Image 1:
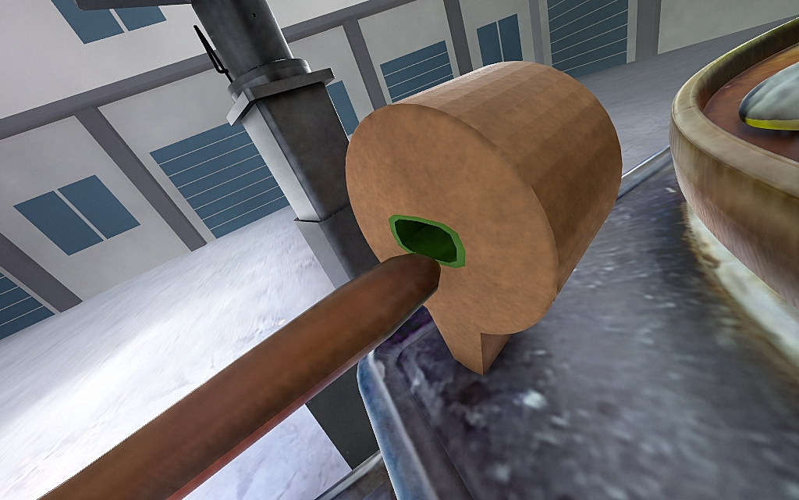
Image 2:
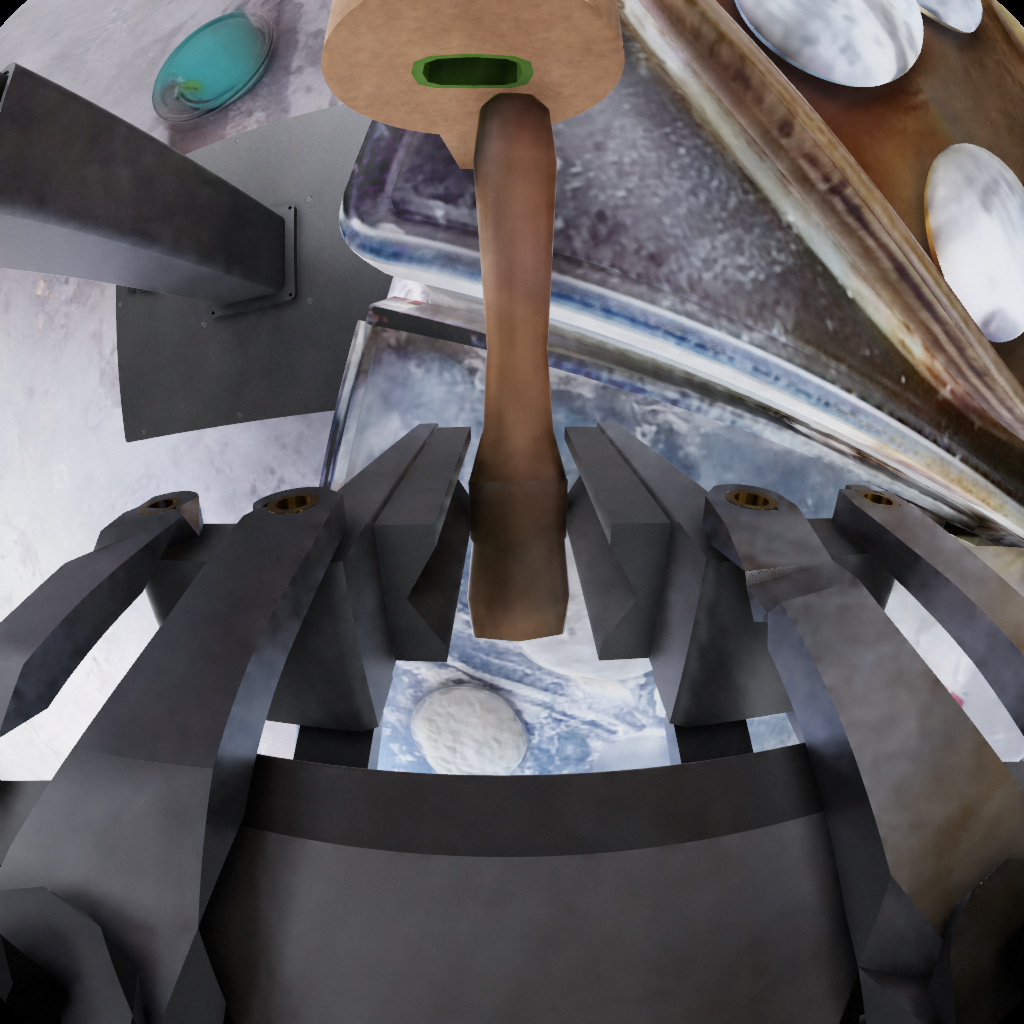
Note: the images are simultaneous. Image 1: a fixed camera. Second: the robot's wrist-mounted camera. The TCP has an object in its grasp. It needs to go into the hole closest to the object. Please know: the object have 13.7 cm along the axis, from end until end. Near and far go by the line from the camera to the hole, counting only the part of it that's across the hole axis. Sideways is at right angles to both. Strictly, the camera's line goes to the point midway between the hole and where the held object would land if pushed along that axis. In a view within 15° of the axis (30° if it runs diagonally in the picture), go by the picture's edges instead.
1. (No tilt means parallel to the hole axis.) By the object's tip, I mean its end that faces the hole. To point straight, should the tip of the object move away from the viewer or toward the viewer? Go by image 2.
toward
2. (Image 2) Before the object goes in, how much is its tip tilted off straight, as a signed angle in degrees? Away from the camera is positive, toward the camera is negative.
+5°
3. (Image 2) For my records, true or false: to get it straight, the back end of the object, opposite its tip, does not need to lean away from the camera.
False
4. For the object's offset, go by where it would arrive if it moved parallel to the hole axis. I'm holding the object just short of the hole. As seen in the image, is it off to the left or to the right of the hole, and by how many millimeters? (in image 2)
To the right, 10.6 mm
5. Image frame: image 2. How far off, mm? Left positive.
-10.6 mm
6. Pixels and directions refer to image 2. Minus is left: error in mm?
10.6 mm
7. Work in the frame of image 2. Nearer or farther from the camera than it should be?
nearer
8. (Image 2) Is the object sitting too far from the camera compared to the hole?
No
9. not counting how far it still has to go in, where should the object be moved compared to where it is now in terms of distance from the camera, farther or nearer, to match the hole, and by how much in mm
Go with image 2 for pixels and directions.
farther, 1.2 mm
